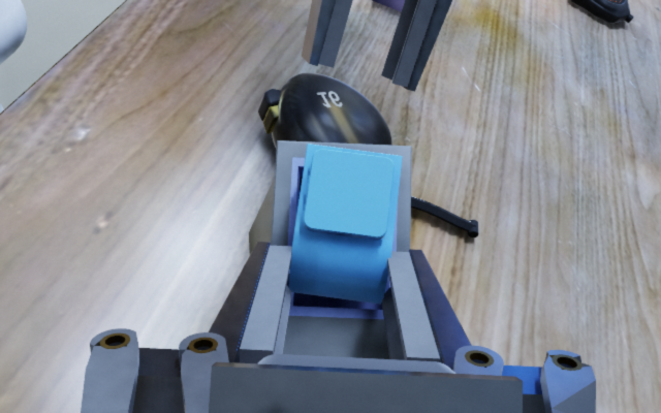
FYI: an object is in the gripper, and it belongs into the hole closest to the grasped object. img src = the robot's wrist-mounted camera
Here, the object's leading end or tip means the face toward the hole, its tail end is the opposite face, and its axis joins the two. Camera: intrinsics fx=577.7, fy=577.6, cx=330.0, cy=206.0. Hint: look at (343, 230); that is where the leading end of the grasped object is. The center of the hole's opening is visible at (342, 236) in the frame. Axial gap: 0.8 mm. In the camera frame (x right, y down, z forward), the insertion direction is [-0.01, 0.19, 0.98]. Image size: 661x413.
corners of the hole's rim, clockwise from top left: (298, 166), (391, 170), (389, 309), (290, 305)
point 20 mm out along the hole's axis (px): (344, 227)
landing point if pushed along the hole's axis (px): (343, 230)
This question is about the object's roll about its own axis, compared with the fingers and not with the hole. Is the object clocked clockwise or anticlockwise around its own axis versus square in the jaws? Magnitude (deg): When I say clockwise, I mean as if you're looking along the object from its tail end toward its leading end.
clockwise, 5°
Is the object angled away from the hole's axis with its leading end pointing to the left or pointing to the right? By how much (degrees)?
0°
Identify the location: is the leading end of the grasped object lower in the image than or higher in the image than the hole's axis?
higher
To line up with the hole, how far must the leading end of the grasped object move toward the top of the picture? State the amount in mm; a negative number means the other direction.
-2
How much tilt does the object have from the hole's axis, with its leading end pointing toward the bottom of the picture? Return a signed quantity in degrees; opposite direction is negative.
1
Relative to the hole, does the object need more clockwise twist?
No.
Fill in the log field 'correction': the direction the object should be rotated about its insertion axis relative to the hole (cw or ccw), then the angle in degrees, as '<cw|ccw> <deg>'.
ccw 5
